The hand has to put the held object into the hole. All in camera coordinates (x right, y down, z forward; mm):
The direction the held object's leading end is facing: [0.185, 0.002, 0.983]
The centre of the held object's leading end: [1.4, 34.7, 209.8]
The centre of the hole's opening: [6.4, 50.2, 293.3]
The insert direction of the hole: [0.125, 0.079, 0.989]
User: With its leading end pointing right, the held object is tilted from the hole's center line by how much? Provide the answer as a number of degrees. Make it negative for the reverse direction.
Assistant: 3.5
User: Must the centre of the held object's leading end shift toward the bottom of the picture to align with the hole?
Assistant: Yes
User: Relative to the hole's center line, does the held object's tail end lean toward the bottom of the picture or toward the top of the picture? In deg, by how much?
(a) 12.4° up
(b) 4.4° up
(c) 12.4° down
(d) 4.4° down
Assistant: d
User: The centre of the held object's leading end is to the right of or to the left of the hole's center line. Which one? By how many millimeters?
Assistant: Right, 5.7 mm
